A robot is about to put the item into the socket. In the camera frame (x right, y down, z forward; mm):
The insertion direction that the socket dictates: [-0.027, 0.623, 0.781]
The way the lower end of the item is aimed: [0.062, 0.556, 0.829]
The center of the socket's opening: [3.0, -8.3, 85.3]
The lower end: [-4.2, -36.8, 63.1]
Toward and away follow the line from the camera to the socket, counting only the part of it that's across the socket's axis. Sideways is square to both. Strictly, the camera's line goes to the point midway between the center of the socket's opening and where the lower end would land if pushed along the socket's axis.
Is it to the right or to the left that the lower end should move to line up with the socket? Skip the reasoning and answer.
Right
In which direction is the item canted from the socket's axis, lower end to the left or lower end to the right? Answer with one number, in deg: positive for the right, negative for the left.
5
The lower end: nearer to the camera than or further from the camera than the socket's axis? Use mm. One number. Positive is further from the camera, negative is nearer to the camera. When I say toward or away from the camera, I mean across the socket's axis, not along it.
8.4
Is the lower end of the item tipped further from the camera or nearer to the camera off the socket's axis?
Further
